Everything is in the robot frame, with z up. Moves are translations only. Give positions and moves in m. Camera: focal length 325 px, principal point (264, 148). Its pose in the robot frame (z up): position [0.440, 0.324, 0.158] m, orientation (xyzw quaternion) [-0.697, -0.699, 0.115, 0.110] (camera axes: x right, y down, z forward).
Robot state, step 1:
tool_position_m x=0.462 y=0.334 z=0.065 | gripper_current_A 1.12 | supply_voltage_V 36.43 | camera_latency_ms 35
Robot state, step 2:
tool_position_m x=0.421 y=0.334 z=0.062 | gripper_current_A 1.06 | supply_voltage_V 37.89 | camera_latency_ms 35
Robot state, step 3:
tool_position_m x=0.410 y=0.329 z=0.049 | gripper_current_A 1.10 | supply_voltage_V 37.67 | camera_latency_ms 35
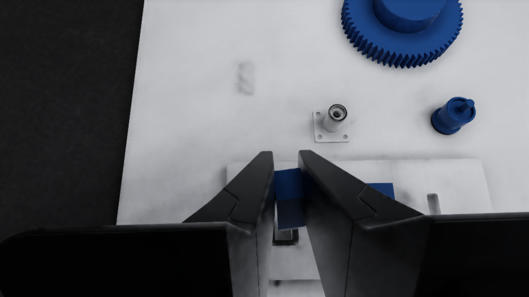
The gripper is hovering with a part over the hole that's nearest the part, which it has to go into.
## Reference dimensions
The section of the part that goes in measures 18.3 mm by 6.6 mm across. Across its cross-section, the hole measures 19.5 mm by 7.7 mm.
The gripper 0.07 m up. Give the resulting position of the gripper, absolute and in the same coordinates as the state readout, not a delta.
x=0.410 y=0.329 z=0.119
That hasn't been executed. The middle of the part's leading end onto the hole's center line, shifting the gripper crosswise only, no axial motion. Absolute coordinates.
x=0.412 y=0.329 z=0.049
